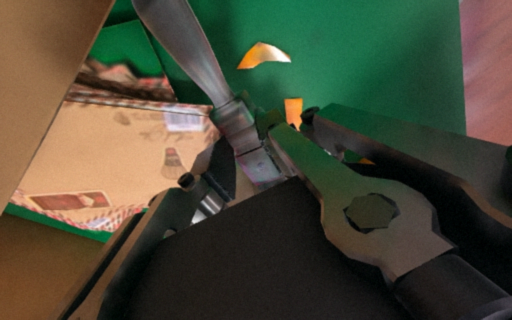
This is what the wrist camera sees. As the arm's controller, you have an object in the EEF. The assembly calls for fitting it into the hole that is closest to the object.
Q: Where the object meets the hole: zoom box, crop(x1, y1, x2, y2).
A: crop(140, 20, 350, 230)
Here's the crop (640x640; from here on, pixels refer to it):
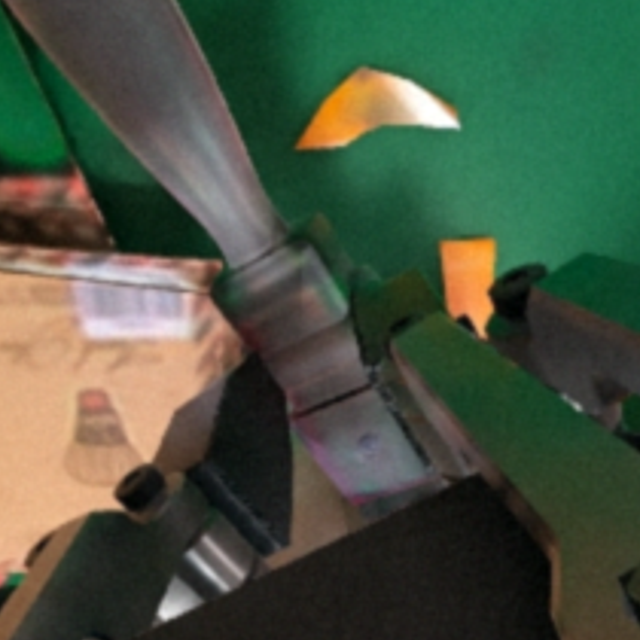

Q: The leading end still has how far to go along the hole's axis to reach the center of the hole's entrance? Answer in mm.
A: 1.6 mm

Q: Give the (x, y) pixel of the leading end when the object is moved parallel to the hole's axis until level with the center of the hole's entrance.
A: (408, 465)

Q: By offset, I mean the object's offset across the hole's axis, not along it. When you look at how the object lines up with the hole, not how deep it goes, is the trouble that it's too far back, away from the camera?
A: No

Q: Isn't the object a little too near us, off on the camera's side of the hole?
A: Yes

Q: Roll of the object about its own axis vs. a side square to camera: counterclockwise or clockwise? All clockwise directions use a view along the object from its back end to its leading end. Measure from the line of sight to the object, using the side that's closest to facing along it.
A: clockwise

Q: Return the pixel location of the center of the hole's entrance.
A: (412, 456)

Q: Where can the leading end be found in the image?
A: (405, 462)

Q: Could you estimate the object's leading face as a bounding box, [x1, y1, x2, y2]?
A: [351, 416, 461, 508]

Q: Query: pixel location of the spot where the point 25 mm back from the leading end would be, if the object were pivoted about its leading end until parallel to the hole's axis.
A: (361, 396)

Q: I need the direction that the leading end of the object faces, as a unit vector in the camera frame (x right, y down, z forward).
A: [0.50, 0.71, 0.50]

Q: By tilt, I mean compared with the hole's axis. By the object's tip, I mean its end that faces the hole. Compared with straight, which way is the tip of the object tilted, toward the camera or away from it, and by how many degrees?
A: Toward the camera, 3°

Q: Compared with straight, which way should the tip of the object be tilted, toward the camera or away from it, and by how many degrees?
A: Away from the camera, 3°

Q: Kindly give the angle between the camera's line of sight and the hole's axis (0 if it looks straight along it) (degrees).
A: 50

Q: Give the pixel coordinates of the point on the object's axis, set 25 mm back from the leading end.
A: (360, 393)

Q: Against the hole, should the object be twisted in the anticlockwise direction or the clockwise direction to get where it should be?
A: anticlockwise

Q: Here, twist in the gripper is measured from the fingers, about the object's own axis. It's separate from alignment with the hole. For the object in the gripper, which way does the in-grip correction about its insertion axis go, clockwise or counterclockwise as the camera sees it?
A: counterclockwise

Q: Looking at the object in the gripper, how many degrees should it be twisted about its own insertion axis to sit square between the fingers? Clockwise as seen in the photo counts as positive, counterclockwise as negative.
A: -13°

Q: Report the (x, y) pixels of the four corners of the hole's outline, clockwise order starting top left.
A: (347, 456), (457, 396), (492, 456), (362, 523)

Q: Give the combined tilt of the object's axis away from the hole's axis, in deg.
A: 3
